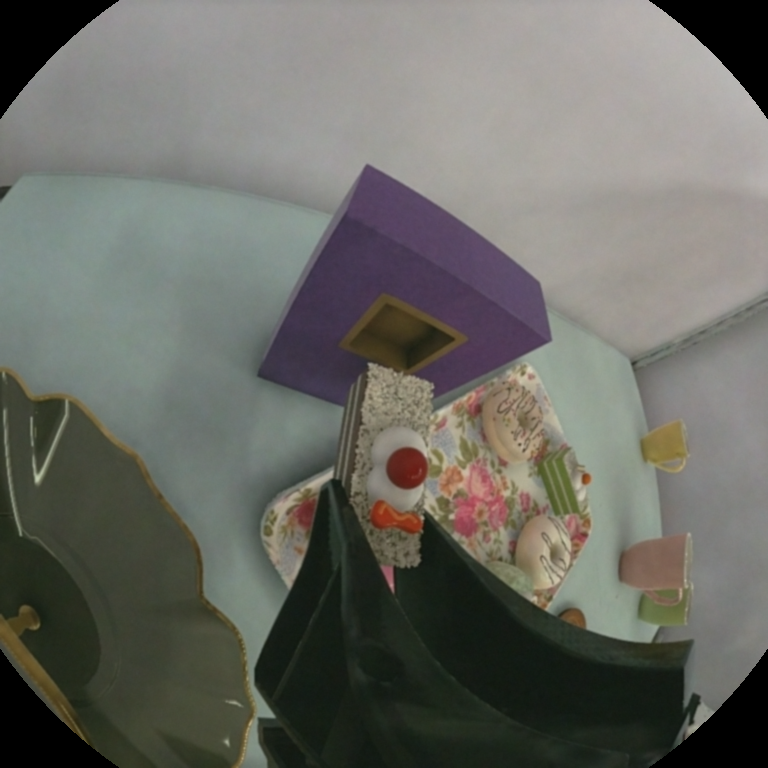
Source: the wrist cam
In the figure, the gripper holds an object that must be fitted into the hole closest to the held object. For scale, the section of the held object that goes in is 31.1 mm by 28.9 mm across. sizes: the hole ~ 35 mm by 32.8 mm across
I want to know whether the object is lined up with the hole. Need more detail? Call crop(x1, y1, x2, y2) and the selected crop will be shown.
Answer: crop(220, 270, 560, 610)
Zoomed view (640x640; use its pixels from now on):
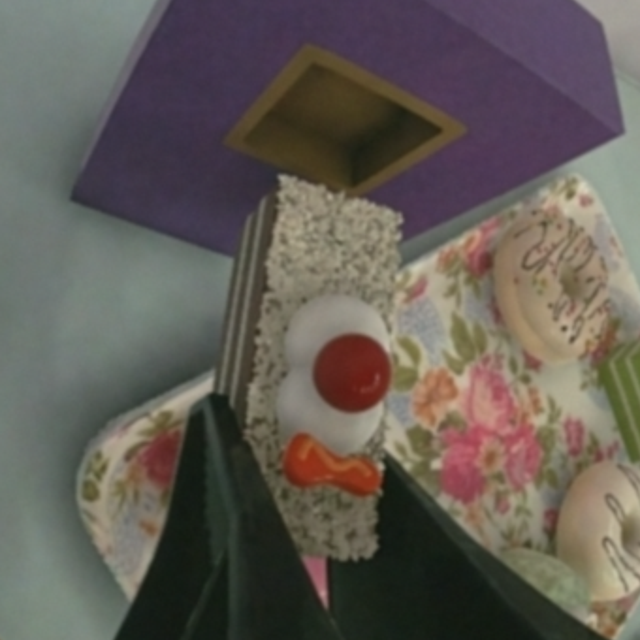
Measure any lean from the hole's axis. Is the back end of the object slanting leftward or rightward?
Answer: It slants rightward.
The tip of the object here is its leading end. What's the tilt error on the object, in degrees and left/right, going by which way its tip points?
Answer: 2° left
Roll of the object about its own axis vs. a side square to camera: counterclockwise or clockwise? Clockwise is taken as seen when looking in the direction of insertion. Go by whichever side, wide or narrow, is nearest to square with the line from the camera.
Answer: clockwise
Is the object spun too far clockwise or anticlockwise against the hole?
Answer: anticlockwise
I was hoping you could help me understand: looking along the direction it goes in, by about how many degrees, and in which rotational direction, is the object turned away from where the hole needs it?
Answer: 7° counterclockwise
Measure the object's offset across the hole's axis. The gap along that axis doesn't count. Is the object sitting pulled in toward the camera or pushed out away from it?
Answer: Pushed out away from the camera, 13.9 mm.
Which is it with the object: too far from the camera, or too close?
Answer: Too far from the camera, 13.9 mm.
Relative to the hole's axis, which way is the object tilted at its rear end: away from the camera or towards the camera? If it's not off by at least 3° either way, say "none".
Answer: none
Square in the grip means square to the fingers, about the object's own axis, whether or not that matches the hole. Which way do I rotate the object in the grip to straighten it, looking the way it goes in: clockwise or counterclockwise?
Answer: clockwise
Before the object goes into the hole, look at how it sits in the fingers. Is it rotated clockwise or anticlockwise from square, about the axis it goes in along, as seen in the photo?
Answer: It's rotated anticlockwise from square.
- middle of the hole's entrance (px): (336, 134)
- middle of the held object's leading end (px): (315, 217)
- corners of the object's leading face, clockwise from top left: (280, 169), (404, 207), (341, 255), (235, 226)
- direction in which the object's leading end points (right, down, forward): [0.10, -0.88, 0.46]
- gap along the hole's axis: 14.0 mm
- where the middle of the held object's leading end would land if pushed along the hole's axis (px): (322, 165)
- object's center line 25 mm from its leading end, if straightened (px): (300, 323)
